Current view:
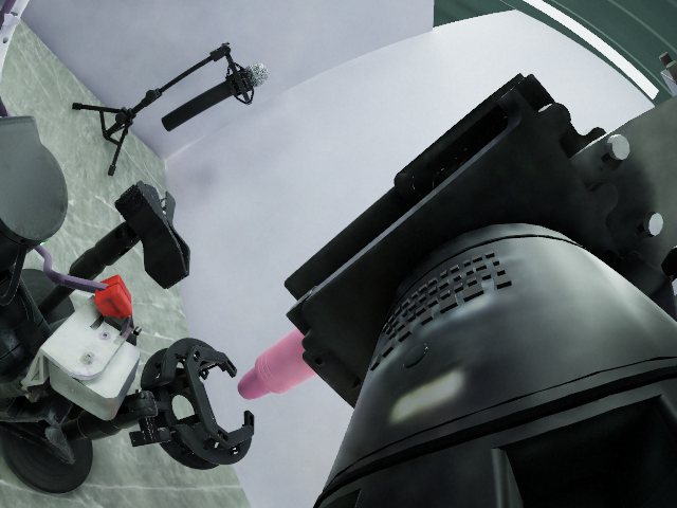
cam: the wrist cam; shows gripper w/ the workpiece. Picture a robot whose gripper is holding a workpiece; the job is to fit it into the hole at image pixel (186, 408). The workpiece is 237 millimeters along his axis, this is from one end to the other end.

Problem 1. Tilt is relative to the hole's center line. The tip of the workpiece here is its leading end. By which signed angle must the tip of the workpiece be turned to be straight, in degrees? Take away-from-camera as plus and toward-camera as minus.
-21°
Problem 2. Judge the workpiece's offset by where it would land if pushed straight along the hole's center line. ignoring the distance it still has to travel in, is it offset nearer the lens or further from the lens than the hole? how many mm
further from the lens, 8.6 mm
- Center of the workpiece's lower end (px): (245, 390)
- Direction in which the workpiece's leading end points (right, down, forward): [-0.72, 0.60, 0.35]
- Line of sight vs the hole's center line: 49°
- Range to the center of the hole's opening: 27.1 cm
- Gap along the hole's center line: 57.4 mm
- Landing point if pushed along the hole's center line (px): (193, 409)
